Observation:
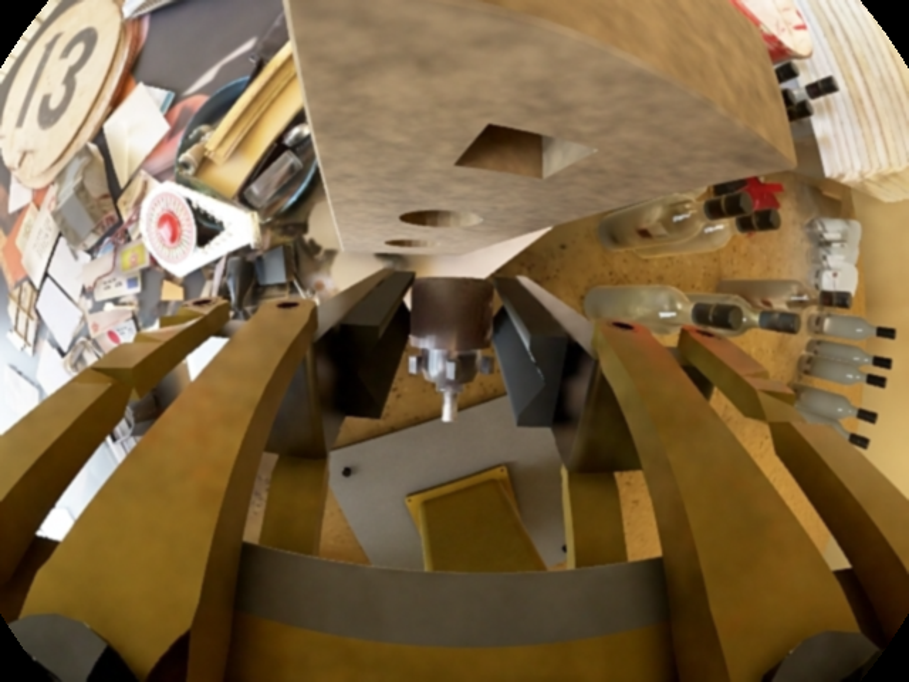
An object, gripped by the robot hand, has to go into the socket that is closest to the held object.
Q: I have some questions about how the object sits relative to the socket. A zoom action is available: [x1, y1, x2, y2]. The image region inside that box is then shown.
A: [240, 140, 550, 450]
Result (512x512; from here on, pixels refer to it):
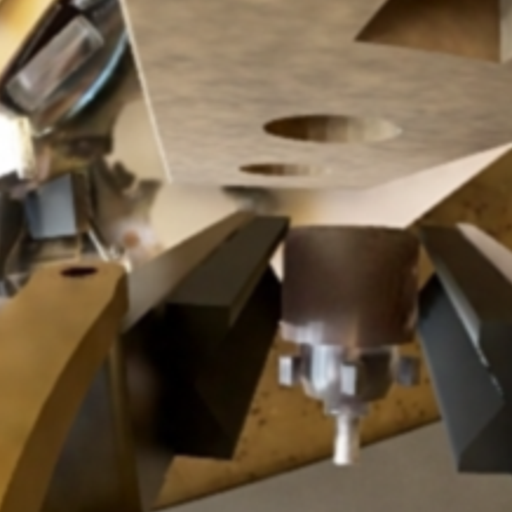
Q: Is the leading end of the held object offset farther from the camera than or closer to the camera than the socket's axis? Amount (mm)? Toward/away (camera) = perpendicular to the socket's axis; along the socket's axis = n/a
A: Unclear from this view: somewhere between 7.0 mm closer and 4.0 mm farther. I'd look again from closer, or from another side.
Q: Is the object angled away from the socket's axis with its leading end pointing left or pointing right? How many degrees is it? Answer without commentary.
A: 0 deg
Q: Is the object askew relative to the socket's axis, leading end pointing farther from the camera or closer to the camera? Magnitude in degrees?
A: 1 deg farther
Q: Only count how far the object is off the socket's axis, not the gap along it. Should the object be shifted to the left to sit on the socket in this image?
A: Yes
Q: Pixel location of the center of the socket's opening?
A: (331, 130)
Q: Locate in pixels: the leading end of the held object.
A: (351, 229)
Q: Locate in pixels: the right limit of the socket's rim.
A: (400, 132)
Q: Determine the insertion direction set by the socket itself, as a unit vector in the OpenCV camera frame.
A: [0.03, -0.99, -0.12]
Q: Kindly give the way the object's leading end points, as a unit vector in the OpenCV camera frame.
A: [0.02, -0.99, -0.10]
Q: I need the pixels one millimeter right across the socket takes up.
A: 4.7
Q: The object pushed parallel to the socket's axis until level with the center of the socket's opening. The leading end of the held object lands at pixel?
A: (354, 130)
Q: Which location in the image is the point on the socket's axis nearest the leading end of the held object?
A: (328, 228)
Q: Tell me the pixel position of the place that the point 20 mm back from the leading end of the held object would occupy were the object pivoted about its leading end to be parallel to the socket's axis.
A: (349, 323)
